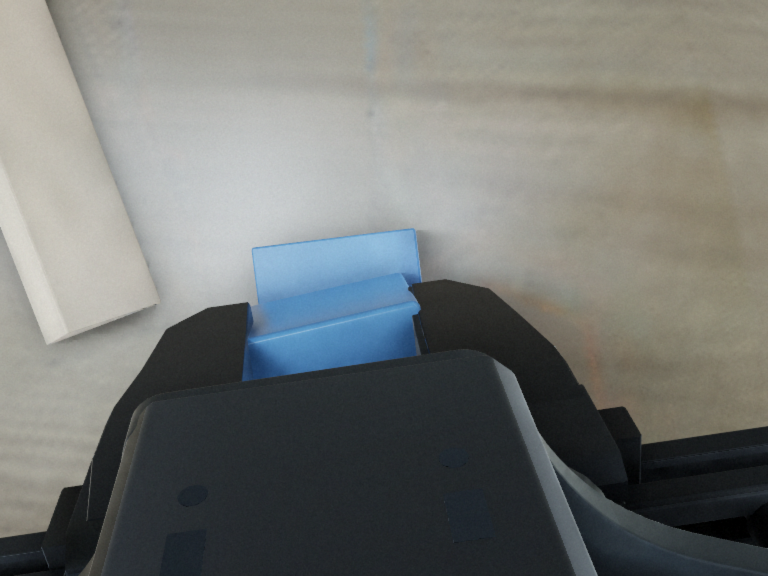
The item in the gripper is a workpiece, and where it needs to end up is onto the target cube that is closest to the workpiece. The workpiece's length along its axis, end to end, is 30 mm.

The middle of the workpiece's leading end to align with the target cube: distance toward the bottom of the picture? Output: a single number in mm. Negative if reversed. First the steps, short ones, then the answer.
Leading end at (343, 368), target cube at (343, 322)
Gap along the axis ≈ 3.0 mm
Pushed straight on, it lands at (344, 365)
Its miss has a component of 43.2 px toward the bottom of the picture
Scale that way ≈ 5.67 px/mm
Offset = 43.2 / 5.67 = 7.6 mm
Answer: -7.6
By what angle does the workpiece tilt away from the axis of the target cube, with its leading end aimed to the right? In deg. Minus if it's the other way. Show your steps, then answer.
Leading end at (343, 368)
10 mm back along its center line: (343, 382)
If it were straight, that would be at (337, 377)
The difference has a component of 6.1 px to the right
At about 6.2 px/mm, that's 6.1 / 6.2 = 1.0 mm
Its tail end leans asin(1.0 / 10) = 6° that way, so its leading end points to the left
Answer: -6
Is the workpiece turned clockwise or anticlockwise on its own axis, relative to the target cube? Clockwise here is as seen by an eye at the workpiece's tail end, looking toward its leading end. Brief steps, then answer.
Across its leading end, its midline runs from (266, 385) to (419, 350)
Matched to the target cube, that would run from (264, 378) to (420, 357)
So it's rolled about 6° anticlockwise
Answer: Anticlockwise
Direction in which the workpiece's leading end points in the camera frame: [-0.06, -0.15, 0.99]
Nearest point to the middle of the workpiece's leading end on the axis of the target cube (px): (341, 324)
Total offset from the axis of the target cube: 7.6 mm
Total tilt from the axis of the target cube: 8°
